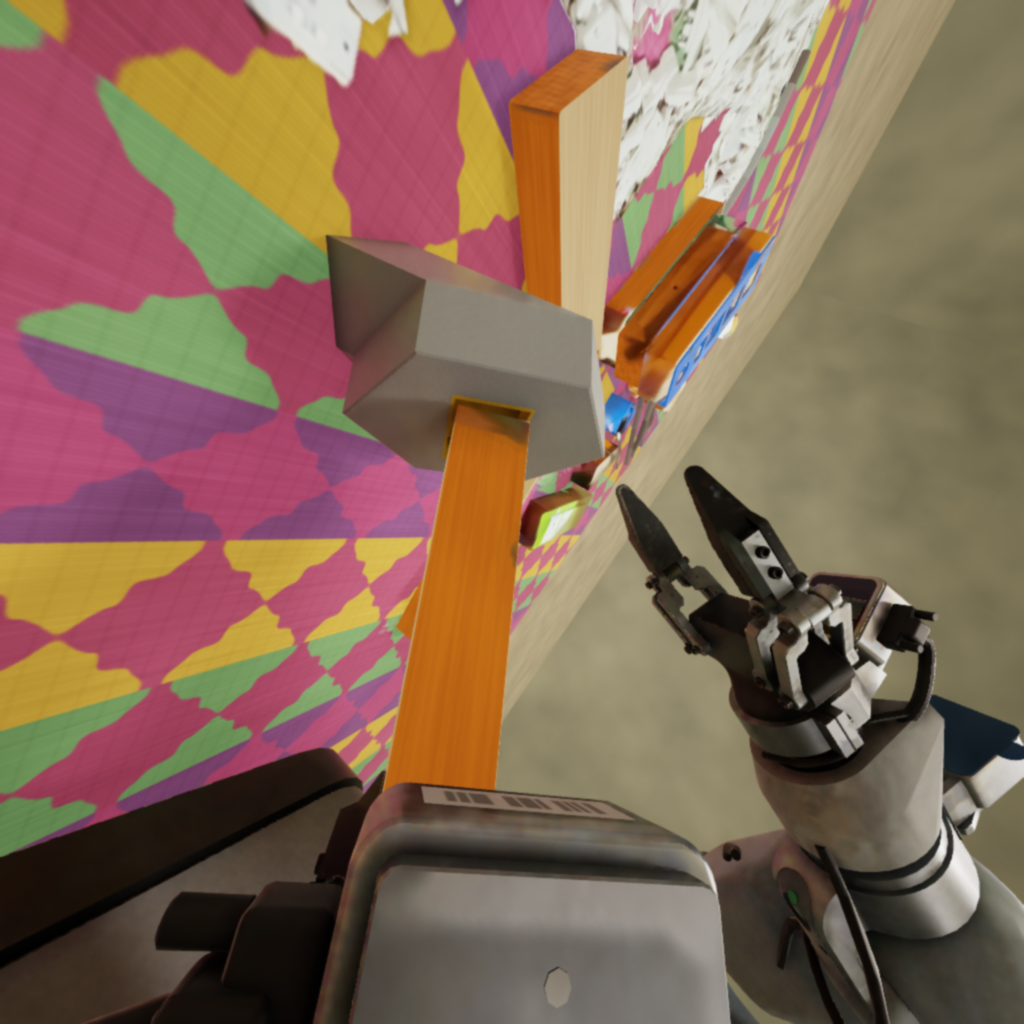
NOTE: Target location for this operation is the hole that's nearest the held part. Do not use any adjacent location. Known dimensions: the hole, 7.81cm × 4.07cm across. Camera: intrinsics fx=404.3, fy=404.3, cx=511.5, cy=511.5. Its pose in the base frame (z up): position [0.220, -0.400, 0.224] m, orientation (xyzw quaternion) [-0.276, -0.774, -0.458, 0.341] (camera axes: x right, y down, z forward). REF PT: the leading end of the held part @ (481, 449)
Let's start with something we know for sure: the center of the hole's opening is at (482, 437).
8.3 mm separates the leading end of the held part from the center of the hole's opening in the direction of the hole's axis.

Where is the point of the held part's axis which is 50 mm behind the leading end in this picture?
(470, 524)

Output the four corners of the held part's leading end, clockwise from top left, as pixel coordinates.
(458, 402), (530, 420), (499, 484), (443, 472)

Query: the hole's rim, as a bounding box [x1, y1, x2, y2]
[444, 398, 531, 465]

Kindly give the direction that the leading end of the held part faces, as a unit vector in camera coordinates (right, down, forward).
[0.10, -0.90, 0.43]

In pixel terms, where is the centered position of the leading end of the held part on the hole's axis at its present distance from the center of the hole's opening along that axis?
(480, 449)

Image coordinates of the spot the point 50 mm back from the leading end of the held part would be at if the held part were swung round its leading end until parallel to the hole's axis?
(474, 529)

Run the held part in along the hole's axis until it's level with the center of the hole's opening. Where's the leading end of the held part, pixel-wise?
(483, 437)

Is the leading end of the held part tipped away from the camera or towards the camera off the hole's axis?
Away

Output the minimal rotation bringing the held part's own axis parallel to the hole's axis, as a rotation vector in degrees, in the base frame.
[-5, 0, 8]

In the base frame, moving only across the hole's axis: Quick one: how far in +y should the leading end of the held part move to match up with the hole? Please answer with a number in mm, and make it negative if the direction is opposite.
0

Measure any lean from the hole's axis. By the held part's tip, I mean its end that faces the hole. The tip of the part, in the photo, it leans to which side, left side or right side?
right

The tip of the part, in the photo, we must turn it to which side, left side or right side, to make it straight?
left

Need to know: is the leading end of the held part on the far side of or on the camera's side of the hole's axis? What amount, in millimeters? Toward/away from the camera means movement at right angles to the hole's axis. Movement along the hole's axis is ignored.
0 mm

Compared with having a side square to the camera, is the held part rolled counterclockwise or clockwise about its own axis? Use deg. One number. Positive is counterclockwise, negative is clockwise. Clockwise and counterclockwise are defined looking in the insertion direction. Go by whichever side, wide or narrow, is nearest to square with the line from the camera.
-6

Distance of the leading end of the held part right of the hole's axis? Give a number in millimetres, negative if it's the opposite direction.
1

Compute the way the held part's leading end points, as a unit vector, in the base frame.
[-0.84, 0.01, -0.54]
